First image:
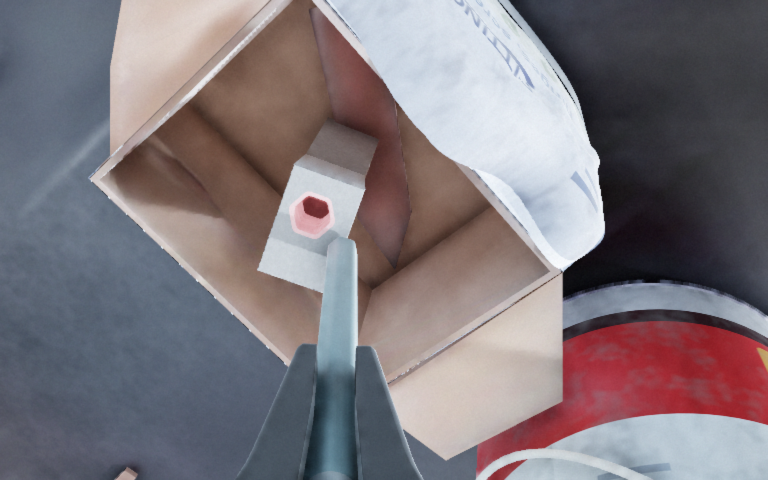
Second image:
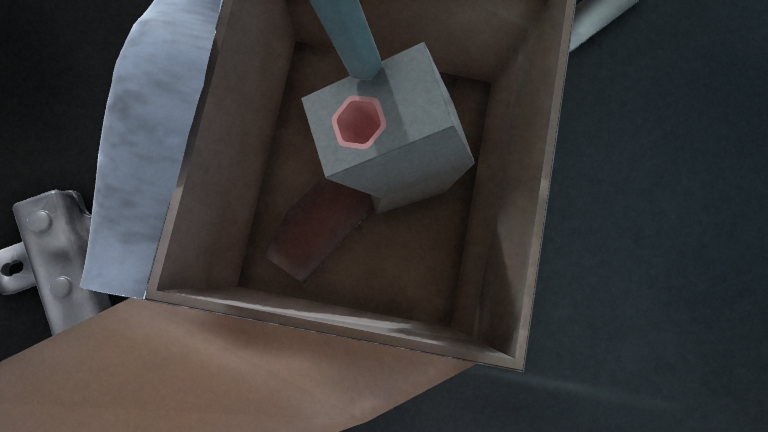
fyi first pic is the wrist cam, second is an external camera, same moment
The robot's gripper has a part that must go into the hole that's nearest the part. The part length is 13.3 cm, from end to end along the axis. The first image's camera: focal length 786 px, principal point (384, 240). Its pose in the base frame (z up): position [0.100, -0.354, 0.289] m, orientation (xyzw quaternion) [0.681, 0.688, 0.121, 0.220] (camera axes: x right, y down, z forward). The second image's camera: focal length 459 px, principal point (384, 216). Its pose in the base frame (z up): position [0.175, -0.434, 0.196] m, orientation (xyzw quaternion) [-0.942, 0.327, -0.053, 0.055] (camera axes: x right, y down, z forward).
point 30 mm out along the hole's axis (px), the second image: (300, 77)
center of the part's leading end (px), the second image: (364, 64)
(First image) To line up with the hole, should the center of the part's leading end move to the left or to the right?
left
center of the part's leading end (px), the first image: (342, 250)
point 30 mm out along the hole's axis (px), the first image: (304, 231)
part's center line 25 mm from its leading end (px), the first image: (341, 281)
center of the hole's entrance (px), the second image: (358, 122)
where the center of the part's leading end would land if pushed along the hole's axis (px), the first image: (342, 248)
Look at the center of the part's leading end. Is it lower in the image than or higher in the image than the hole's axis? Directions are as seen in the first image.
lower
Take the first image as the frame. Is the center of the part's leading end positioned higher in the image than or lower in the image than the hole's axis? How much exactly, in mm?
9.9 mm lower
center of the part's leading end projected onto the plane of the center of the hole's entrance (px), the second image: (367, 67)
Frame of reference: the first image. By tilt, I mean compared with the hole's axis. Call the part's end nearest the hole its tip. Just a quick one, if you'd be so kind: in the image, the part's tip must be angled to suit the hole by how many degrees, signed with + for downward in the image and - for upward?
+8°
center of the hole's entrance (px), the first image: (311, 215)
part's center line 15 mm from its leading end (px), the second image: (348, 28)
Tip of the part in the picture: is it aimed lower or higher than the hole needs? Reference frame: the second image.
lower
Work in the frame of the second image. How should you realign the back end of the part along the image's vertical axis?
Tilt it down
